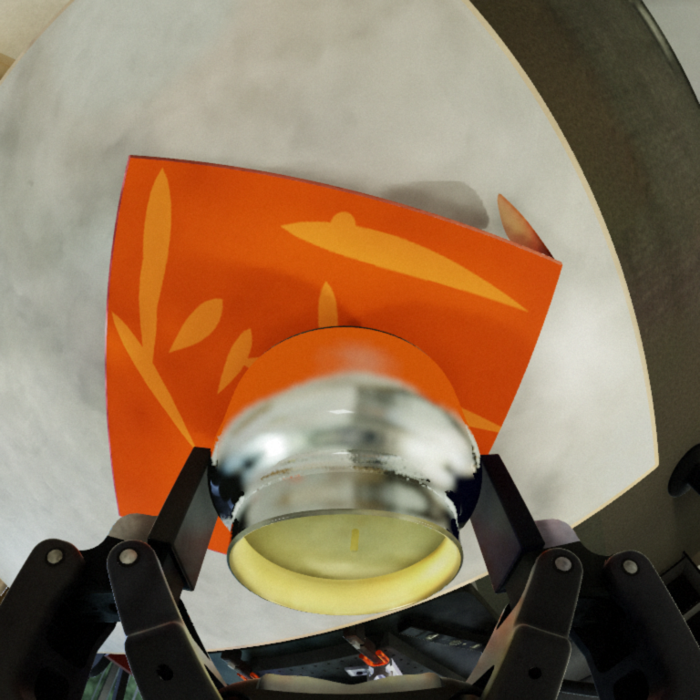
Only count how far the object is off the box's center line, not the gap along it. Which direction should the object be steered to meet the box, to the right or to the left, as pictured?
It should be steered to the right.

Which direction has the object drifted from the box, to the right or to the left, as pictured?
It has drifted to the left.

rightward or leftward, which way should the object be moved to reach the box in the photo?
rightward

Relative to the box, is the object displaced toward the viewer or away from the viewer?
Toward the viewer

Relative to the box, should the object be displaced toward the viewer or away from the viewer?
Away from the viewer

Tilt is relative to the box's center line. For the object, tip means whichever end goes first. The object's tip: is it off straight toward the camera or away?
Toward, by 10.3°.

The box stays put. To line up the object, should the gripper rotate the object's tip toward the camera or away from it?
Rotate the tip 10.3° away from the camera.

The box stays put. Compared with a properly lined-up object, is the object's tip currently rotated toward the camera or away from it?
The tip is rotated 10.3° toward the camera.
